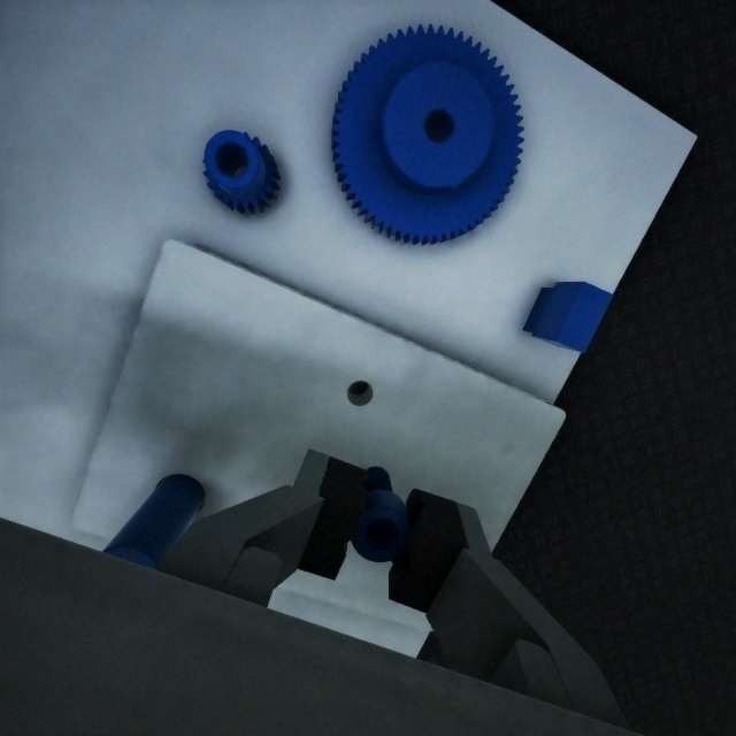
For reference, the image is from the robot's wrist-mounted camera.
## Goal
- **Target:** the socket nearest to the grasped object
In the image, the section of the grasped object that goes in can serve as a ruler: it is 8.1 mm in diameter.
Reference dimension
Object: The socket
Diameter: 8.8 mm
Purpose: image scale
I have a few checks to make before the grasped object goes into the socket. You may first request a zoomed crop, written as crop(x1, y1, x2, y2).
crop(260, 320, 540, 600)
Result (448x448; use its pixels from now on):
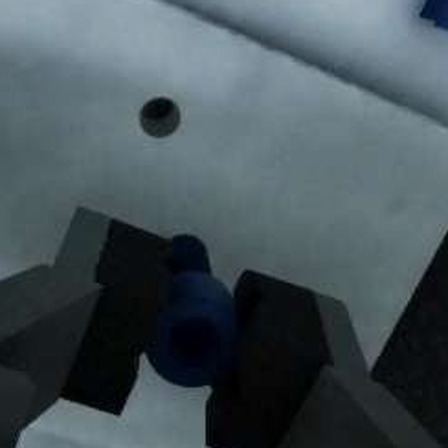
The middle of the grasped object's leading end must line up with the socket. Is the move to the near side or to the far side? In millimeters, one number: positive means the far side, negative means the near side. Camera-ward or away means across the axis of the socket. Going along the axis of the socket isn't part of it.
-16.1
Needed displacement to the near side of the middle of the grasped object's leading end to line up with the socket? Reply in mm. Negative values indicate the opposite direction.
16.1
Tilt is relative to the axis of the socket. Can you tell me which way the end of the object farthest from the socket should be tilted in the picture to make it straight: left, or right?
Right
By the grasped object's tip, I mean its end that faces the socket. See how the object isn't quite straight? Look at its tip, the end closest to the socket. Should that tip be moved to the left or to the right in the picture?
Left
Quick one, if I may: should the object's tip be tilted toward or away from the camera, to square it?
Toward
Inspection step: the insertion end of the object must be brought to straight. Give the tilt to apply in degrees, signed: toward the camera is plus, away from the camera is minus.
6.7°
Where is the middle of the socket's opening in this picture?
(160, 117)
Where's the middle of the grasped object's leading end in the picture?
(183, 255)
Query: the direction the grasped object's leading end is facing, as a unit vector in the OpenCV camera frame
[-0.02, -0.11, 0.99]
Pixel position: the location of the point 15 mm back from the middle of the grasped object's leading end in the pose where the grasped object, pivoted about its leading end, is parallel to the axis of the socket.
(196, 304)
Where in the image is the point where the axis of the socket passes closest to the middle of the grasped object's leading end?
(175, 167)
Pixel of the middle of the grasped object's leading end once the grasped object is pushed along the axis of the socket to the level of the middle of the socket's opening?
(167, 187)
